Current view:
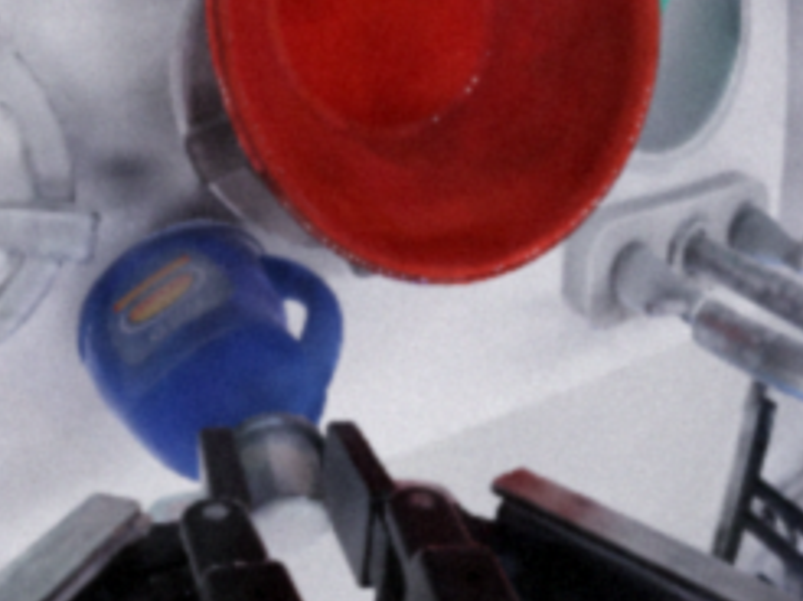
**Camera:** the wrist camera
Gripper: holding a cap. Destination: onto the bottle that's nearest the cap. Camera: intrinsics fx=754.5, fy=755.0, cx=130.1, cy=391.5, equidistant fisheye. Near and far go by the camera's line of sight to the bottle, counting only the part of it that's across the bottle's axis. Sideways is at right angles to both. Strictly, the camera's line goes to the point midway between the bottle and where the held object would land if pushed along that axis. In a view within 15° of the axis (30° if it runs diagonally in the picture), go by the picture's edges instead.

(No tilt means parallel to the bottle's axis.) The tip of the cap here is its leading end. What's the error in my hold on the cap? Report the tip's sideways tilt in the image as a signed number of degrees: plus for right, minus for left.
16°

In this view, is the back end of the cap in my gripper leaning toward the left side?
Yes

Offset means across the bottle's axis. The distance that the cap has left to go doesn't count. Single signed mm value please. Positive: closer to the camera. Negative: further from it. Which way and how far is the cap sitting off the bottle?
2.3

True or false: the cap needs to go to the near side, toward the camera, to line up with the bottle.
False

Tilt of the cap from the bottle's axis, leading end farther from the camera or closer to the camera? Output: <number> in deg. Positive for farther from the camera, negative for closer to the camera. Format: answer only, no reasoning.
-1

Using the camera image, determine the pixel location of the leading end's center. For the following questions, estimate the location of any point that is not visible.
[272, 453]

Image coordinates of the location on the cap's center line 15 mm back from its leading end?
[280, 498]

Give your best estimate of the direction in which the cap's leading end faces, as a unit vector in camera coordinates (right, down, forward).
[0.01, -0.61, 0.79]

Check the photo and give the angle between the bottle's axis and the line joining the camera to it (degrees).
38

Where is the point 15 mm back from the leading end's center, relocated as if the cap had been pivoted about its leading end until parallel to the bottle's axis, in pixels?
[296, 488]

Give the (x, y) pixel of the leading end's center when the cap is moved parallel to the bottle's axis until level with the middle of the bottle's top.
[255, 429]
